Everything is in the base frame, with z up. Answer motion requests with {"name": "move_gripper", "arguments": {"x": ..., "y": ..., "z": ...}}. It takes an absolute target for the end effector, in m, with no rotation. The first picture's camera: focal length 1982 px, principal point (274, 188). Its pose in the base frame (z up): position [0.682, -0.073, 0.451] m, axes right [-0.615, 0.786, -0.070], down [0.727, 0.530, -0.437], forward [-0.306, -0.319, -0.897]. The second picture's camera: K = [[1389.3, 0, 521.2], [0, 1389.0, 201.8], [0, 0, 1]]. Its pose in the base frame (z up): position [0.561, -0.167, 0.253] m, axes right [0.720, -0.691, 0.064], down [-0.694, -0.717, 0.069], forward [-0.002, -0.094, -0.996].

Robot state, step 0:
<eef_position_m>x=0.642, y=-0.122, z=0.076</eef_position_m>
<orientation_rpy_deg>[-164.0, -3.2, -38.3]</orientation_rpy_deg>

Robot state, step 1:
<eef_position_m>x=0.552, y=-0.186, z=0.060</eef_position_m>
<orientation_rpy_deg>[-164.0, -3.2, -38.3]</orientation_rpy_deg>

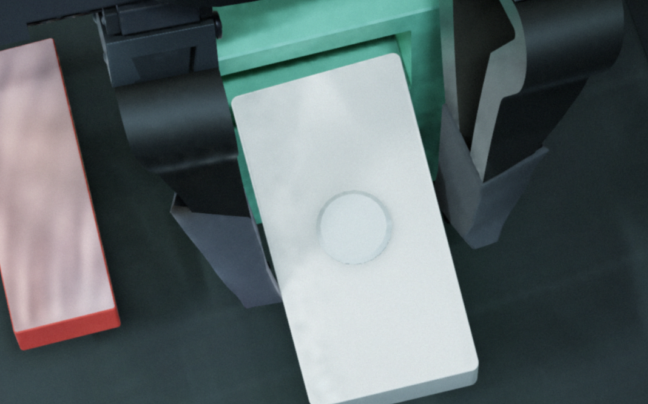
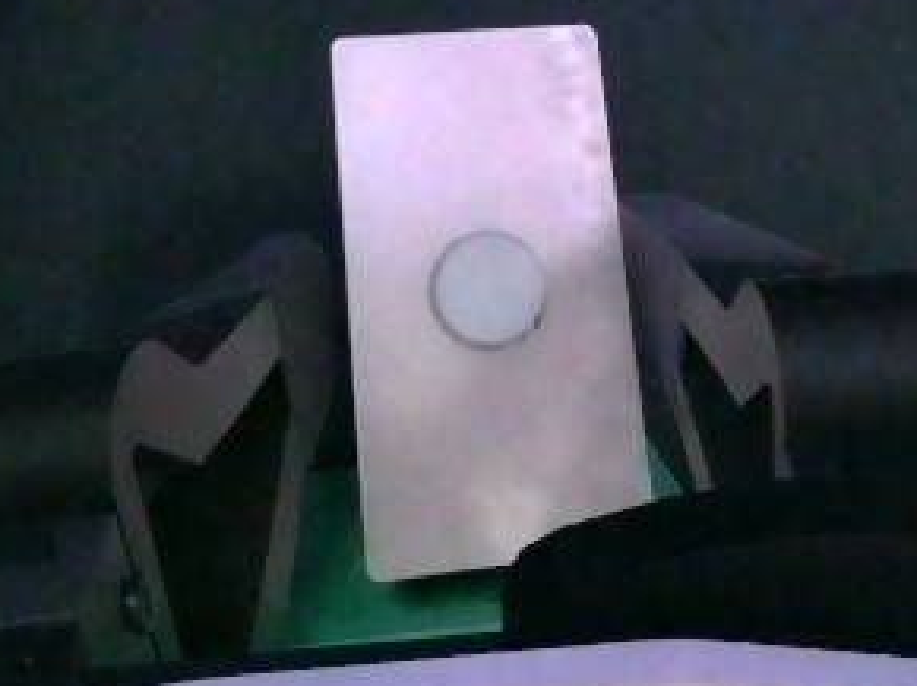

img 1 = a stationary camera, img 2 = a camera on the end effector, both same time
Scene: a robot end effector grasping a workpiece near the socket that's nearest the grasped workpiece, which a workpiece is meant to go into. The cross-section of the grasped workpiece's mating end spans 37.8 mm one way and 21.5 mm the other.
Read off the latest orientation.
[-164.0, -3.2, -38.3]

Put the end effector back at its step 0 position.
{"name": "move_gripper", "arguments": {"x": 0.642, "y": -0.122, "z": 0.076}}

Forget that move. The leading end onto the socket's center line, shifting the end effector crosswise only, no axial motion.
{"name": "move_gripper", "arguments": {"x": 0.552, "y": -0.186, "z": 0.057}}
